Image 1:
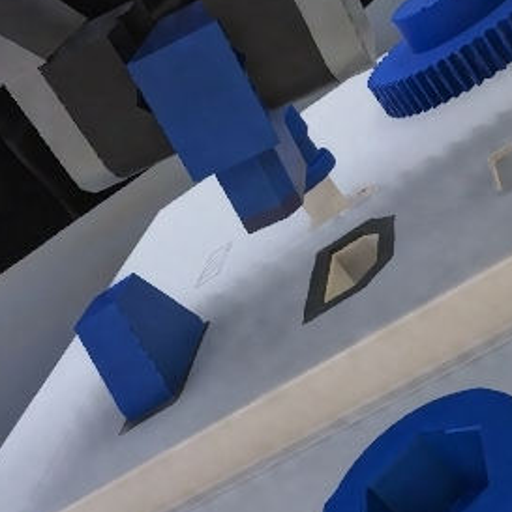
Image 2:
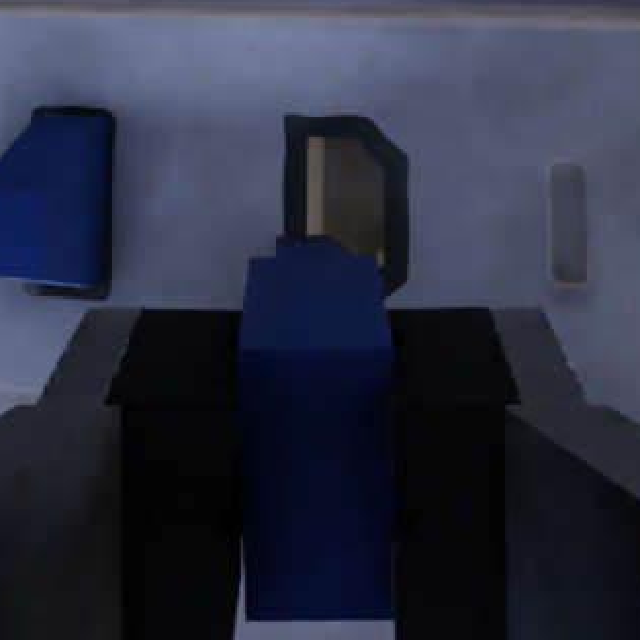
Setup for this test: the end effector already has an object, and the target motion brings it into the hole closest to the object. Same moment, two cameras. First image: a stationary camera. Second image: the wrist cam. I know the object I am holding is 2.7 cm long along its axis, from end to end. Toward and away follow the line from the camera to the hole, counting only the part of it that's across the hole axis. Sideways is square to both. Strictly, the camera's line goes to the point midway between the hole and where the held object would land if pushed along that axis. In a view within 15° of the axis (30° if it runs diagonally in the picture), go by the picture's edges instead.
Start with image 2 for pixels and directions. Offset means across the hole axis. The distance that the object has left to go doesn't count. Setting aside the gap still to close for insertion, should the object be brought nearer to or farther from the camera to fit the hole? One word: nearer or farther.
nearer
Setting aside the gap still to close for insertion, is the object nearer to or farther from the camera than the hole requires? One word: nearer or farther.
farther
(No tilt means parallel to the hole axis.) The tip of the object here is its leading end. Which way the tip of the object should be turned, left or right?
It should be turned to the right.
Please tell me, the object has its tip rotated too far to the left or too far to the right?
Too far to the left.
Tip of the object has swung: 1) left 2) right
1
